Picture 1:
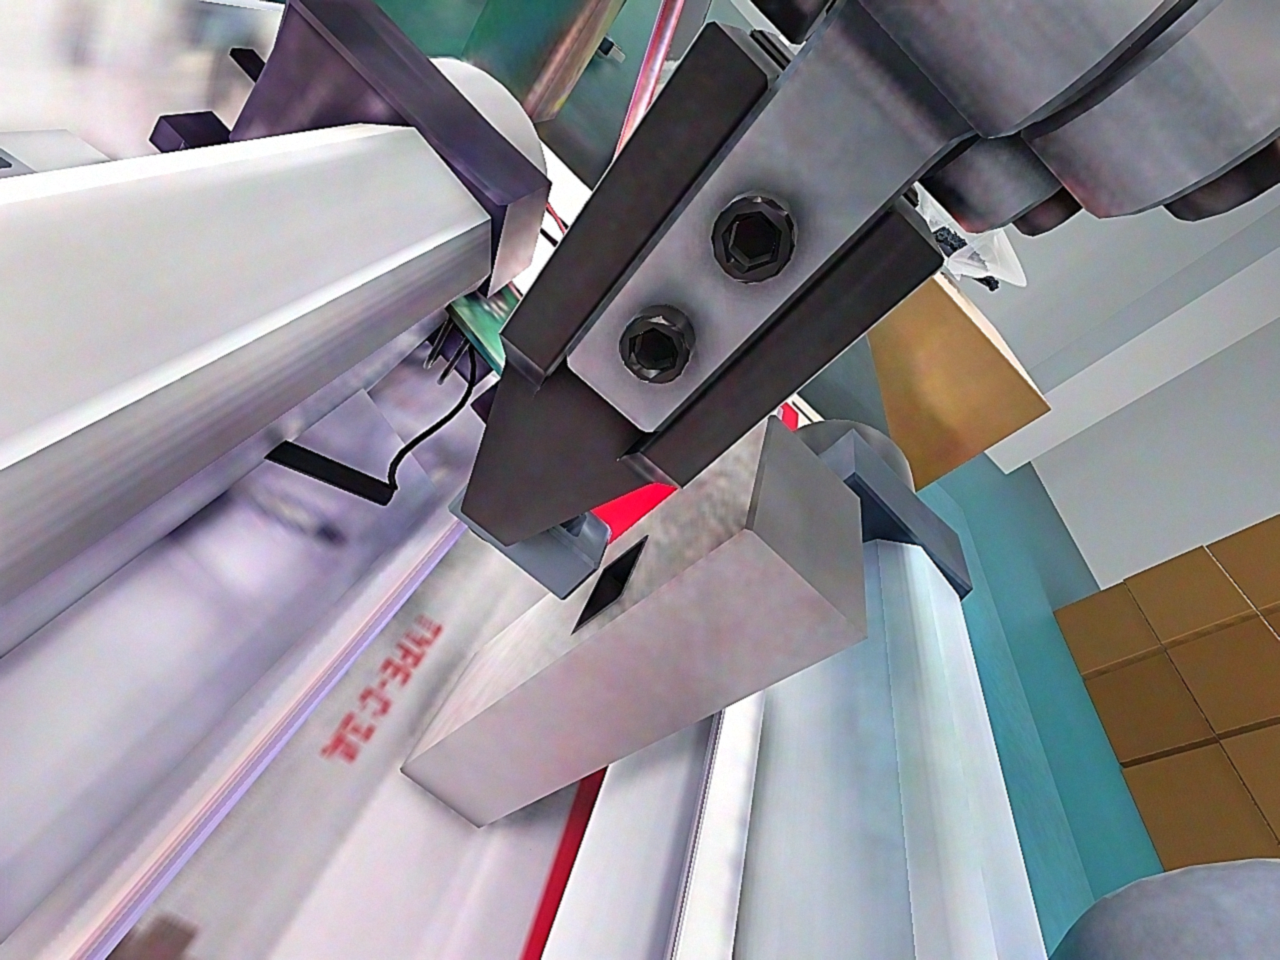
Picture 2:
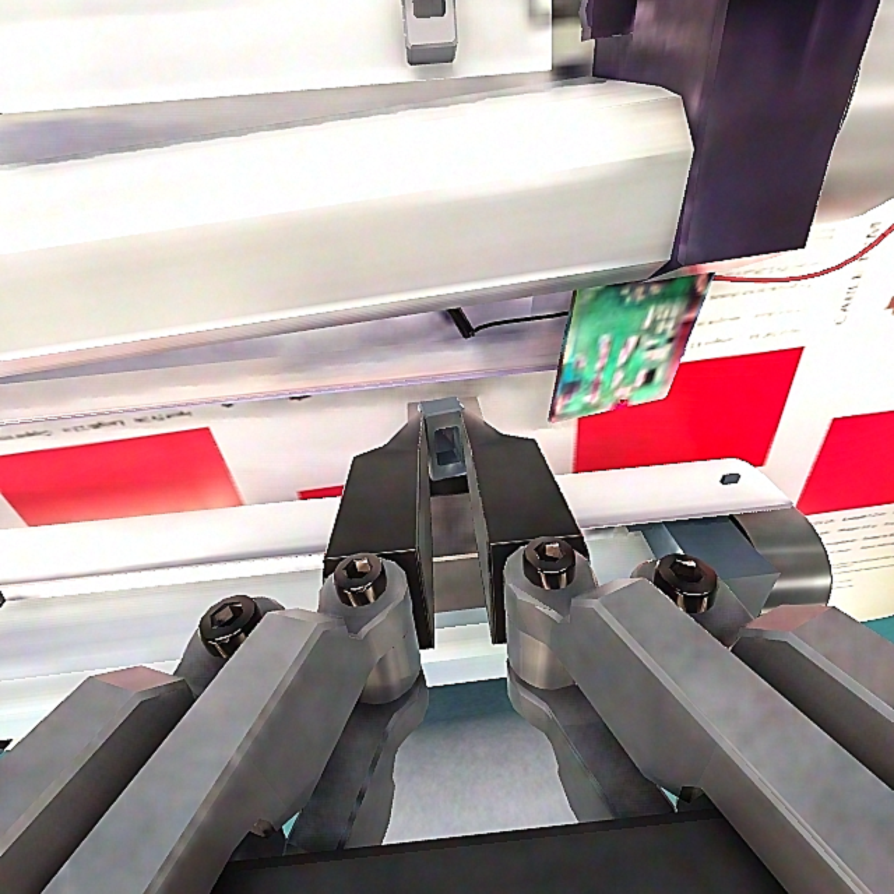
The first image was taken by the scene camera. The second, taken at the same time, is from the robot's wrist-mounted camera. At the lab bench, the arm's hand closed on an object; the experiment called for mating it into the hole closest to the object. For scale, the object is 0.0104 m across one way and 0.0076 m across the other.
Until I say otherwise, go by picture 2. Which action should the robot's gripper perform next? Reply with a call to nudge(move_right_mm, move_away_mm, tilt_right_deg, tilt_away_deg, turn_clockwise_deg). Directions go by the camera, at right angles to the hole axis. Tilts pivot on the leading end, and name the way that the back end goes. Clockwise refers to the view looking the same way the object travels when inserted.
nudge(-0.2, -0.2, 1, -1, 9)
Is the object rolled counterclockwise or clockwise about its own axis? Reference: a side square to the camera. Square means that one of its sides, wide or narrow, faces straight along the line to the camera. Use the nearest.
counterclockwise
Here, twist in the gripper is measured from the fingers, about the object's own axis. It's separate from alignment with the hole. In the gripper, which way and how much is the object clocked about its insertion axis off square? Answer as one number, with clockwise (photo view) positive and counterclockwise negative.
-11.2°
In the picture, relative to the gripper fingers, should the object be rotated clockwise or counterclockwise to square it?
It should be rotated clockwise.
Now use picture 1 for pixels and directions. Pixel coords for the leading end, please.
(590,564)
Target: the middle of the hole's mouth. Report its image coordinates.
(611,582)
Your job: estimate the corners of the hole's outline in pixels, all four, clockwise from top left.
(604,570), (645,538), (620,596), (575,628)
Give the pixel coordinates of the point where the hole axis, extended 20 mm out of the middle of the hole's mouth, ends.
(500,486)
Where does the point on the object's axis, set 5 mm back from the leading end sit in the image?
(562,541)
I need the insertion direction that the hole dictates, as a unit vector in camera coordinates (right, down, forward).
[0.73, 0.66, 0.18]
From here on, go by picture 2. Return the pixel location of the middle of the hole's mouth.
(448,482)
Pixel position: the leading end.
(447,470)
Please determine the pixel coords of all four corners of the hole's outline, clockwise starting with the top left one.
(424,475), (468,470), (472,491), (426,496)
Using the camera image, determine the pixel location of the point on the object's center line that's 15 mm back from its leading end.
(442,421)
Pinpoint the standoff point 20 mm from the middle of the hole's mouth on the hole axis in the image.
(442,418)
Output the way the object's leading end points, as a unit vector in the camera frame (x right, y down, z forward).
[0.09, 0.86, 0.51]
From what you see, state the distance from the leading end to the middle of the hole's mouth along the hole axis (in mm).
3.9 mm
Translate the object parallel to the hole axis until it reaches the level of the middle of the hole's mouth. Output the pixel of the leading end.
(448,482)
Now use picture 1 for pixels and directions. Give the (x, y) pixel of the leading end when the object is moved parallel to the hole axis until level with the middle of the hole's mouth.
(611,582)
